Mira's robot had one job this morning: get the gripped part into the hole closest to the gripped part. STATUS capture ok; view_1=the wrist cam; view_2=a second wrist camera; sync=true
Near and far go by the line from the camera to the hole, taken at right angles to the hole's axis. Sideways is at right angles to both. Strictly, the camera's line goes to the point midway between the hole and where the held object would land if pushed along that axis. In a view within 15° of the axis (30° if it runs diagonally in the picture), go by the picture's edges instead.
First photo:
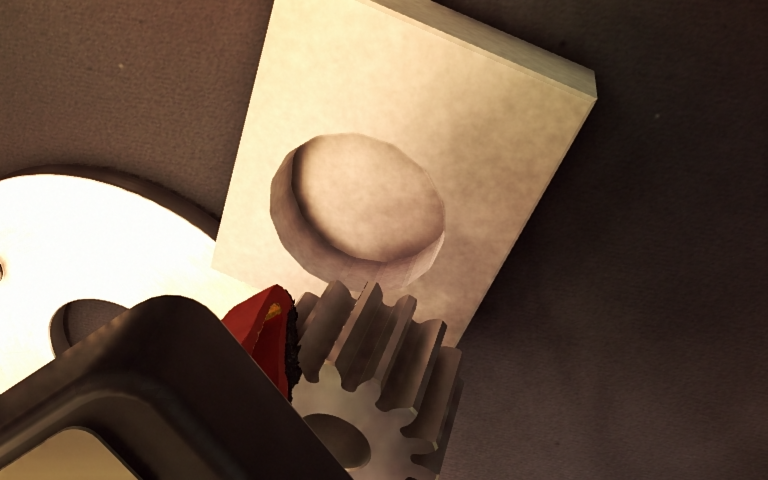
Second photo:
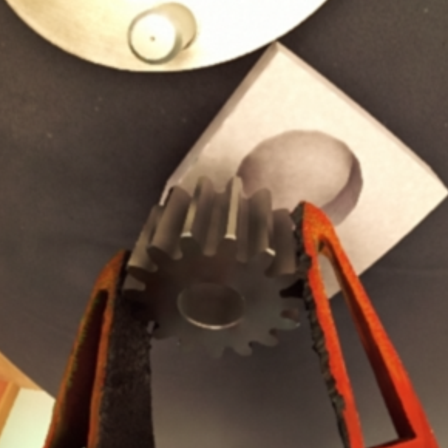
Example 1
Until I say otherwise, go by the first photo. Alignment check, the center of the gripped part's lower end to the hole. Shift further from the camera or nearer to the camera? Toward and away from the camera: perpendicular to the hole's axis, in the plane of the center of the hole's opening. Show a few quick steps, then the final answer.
The first photo: leading end at (372,356), hole at (354,218)
The second photo: leading end at (221,240), hole at (299,189)
Let g be the gap along the axis, d the offset away from the first photo's camera, and s the offset to the right in the first photo
s ≈ 17.0 mm
In the first photo it looks 25.0 mm out along the axis: 0.55 g + 0.83 d - 0.08 s = 25.0
In the second photo it looks 9.8 mm out along the axis: 0.56 g - 0.65 d + 0.51 s = 9.8
Solving: g = 22.0 mm, d = 17.2 mm
Answer: Nearer
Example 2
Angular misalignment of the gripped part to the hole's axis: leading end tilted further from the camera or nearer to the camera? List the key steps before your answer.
Leading end at (372,356)
20 mm back along its center line: (342,422)
If it were straight, that would be at (347,421)
The difference has a component of 3.5 px further from the camera
At about 3.41 px/mm, that's 3.5 / 3.41 = 1.0 mm
Its tail end leans asin(1.0 / 20) = 3° that way, so its leading end points nearer to the camera
Answer: Nearer
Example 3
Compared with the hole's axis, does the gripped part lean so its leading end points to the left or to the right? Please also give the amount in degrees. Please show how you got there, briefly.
Leading end at (372,356)
20 mm back along its center line: (342,422)
If it were straight, that would be at (347,421)
The difference has a component of 4.3 px to the left
At about 5.01 px/mm, that's 4.3 / 5.01 = 0.9 mm
Its tail end leans asin(0.9 / 20) = 3° that way, so its leading end points to the right
Answer: 3 deg right
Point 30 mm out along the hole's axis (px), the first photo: (314,289)
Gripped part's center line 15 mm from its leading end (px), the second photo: (216,276)
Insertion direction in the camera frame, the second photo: [0.05, -0.43, 0.90]
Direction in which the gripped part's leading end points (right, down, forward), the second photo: [0.06, -0.37, 0.93]
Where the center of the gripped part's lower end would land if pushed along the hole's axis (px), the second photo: (225,197)
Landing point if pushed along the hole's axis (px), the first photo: (393,299)
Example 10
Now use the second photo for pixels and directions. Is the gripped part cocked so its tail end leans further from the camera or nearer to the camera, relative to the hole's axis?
Nearer
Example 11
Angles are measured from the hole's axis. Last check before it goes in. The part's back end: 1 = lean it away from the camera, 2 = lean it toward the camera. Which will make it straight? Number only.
1
